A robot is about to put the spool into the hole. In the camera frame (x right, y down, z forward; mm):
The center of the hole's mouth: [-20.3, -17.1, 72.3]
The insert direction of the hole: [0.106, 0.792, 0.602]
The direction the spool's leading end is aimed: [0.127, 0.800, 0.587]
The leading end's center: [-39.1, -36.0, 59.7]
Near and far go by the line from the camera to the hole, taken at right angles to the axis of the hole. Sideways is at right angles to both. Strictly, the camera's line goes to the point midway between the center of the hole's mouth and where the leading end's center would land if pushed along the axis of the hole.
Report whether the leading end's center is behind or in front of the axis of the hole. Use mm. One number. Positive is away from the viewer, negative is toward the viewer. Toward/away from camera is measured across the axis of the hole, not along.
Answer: 8.2
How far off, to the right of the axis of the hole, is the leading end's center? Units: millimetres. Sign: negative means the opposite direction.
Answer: -14.3
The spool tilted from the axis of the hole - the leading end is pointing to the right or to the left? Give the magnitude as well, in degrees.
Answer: right, 1 degree
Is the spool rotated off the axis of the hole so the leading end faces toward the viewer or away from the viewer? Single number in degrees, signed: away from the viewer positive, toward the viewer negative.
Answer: -1
